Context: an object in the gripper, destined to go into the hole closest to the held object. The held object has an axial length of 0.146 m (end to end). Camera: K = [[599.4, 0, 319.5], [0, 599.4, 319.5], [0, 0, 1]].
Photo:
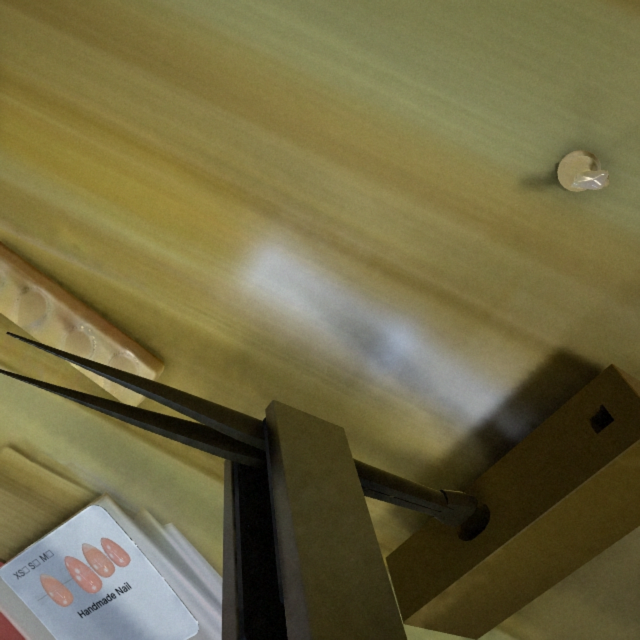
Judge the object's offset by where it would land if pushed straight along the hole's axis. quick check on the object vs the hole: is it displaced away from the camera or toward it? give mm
away from the camera, 2.5 mm
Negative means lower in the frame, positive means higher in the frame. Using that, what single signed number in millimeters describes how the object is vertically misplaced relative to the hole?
+2.2 mm
